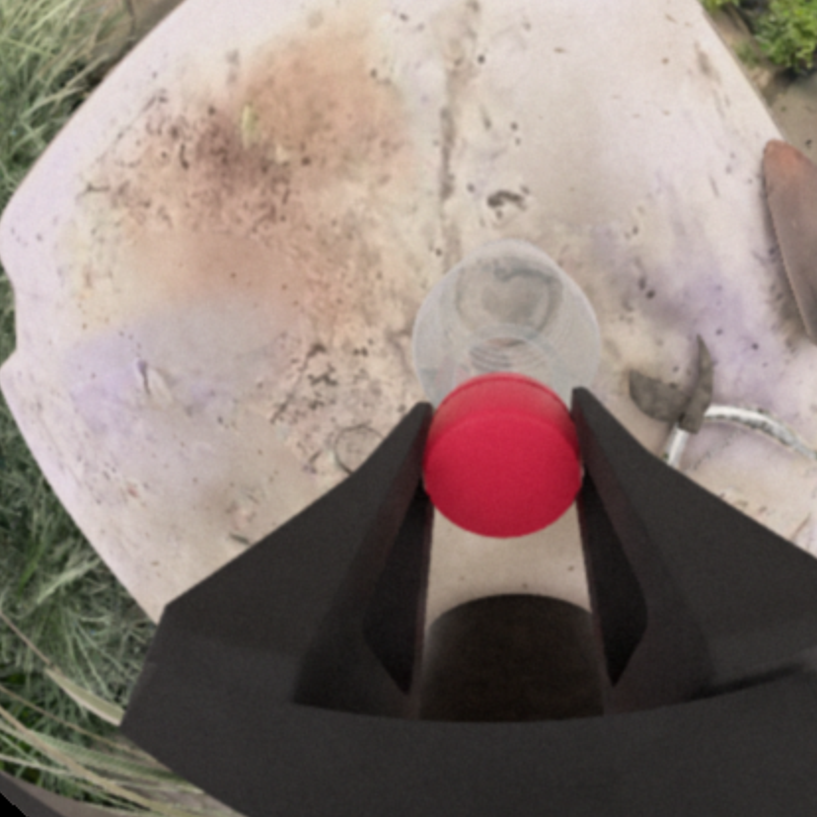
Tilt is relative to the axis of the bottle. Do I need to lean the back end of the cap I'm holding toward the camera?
Yes.
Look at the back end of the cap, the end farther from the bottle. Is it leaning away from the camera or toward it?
Away
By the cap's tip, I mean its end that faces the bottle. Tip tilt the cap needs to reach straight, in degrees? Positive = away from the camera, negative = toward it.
+5°
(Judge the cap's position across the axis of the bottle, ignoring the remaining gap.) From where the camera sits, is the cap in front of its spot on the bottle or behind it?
behind
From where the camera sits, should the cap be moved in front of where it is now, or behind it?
in front
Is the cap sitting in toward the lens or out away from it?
out
